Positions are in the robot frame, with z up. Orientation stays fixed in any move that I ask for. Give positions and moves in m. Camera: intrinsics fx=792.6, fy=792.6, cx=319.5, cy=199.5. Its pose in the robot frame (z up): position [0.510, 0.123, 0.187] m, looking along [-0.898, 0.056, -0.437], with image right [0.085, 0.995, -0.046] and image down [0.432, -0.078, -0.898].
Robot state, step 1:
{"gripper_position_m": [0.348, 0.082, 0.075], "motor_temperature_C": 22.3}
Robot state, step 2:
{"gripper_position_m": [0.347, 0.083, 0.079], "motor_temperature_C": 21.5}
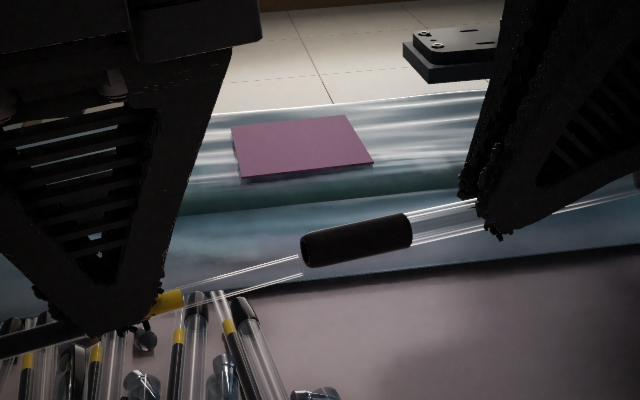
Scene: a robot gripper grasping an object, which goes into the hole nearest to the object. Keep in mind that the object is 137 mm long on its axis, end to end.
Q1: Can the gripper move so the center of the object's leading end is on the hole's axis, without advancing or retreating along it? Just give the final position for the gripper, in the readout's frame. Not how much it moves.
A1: [0.345, 0.082, 0.081]

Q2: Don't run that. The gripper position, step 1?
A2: [0.348, 0.082, 0.075]
